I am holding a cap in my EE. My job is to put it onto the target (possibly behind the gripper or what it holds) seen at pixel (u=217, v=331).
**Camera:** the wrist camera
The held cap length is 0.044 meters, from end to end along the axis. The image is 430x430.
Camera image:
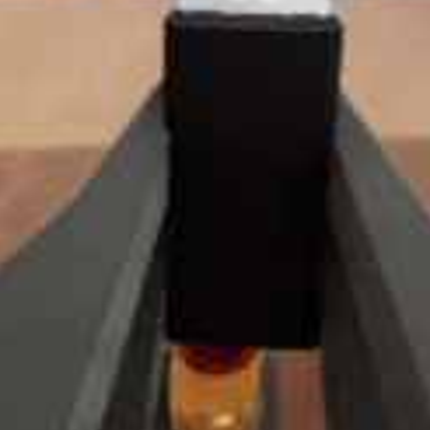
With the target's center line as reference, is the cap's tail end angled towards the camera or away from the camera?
Away
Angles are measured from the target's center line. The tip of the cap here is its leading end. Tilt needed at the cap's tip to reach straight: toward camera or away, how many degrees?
Away, 19°
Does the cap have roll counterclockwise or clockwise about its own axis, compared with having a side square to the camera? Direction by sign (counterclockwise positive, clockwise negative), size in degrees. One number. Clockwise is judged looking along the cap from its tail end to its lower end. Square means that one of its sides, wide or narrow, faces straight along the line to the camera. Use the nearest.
1
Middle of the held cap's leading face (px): x=241, y=293
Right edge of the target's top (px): x=263, y=334
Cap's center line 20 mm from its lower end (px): x=246, y=163
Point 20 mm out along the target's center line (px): x=220, y=244
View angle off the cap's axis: 52°
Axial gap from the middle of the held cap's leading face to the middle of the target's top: 9 mm
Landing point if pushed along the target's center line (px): x=239, y=332
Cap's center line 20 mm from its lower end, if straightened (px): x=247, y=197
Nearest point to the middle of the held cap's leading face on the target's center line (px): x=218, y=292
